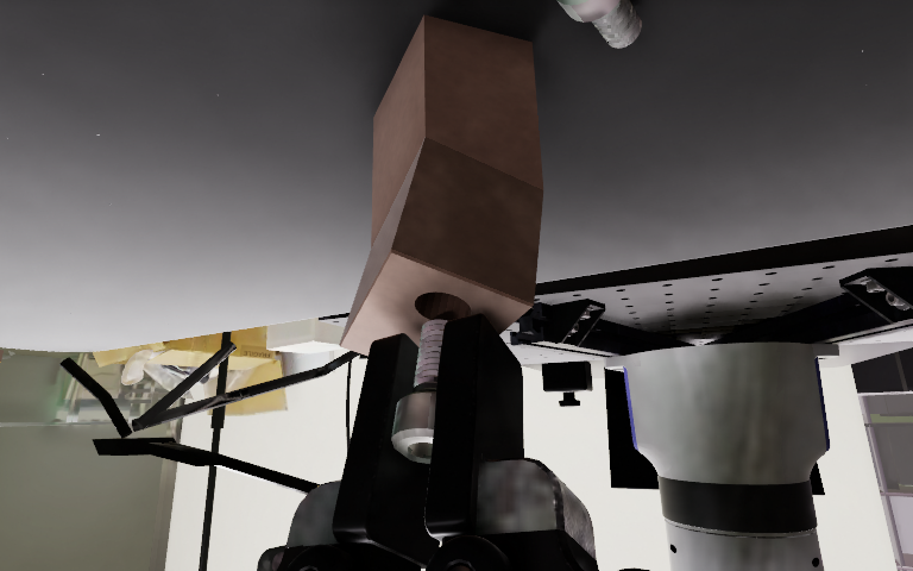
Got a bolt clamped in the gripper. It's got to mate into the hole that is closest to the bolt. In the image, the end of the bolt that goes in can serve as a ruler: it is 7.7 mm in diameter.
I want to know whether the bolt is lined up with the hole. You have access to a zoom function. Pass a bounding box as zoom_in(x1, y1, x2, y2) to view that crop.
zoom_in(330, 290, 550, 510)
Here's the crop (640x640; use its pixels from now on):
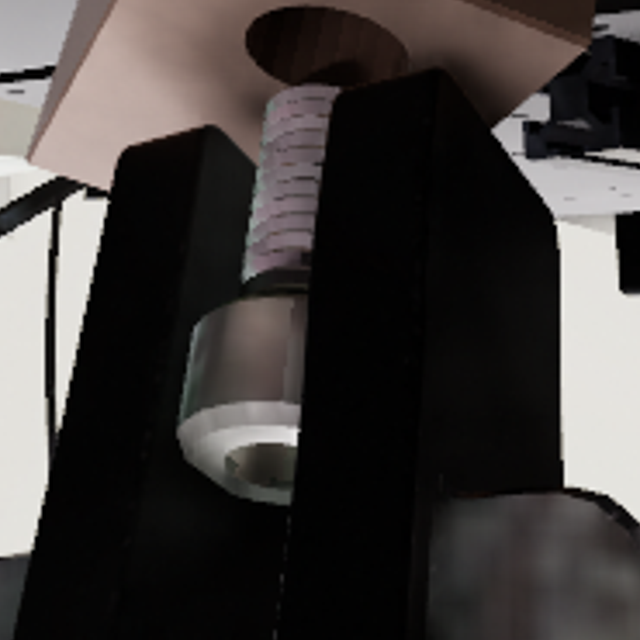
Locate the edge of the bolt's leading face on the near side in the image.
x=327, y=85
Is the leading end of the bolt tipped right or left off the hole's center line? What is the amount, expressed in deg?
left, 4.1°
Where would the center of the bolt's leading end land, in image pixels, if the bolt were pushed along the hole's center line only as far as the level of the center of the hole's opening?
x=323, y=106
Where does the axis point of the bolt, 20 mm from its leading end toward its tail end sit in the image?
x=289, y=389
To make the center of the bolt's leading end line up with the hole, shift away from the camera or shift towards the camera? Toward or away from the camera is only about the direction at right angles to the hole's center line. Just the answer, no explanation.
towards
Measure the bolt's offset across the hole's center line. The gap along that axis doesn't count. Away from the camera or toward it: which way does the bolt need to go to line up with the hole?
toward
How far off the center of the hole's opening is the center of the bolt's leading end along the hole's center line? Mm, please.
1.0 mm
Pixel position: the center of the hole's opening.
x=327, y=54
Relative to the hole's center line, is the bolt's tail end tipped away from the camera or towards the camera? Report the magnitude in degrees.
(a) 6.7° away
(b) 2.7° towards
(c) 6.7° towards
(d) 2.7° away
c
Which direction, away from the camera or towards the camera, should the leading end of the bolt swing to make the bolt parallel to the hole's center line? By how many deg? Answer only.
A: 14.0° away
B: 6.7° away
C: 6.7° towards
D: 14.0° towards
C
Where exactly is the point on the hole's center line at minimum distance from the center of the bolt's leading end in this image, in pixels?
x=324, y=67
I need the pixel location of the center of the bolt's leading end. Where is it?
x=321, y=119
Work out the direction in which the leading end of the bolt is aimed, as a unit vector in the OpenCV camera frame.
[0.07, -0.75, 0.66]
